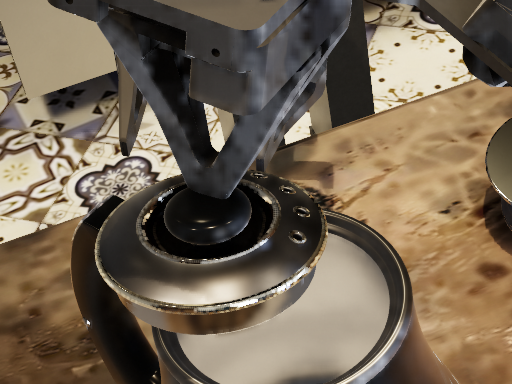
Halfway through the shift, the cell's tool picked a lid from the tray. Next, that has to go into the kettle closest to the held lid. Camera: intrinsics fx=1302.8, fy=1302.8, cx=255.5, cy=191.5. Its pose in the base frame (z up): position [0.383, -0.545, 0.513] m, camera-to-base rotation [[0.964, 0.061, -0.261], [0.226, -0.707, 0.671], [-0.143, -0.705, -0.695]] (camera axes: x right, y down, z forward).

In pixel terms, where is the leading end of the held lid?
(215, 268)
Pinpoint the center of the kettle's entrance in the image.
(279, 297)
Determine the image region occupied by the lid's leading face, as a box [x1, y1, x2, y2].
[115, 209, 316, 336]
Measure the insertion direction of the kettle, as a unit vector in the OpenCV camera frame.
[0.14, 0.71, 0.69]
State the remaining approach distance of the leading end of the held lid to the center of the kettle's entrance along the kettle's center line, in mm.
12.2 mm
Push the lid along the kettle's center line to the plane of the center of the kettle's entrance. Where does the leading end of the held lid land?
(221, 291)
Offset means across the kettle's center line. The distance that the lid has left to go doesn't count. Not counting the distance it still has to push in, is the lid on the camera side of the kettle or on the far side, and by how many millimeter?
On the far side, 8.8 mm.
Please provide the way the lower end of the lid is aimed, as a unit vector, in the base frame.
[-0.01, -0.17, -0.98]
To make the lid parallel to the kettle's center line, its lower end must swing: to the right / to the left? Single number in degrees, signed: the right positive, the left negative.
+4
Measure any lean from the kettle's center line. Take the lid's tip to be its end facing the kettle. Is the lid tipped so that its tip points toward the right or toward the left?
Its tip points toward the left.
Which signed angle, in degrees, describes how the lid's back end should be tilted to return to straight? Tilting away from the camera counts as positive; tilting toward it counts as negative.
-9°
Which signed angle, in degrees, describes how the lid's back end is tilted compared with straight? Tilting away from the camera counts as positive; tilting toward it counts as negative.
+9°
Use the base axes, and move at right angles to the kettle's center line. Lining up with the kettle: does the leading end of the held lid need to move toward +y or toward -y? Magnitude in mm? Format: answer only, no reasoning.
0.5 mm -y
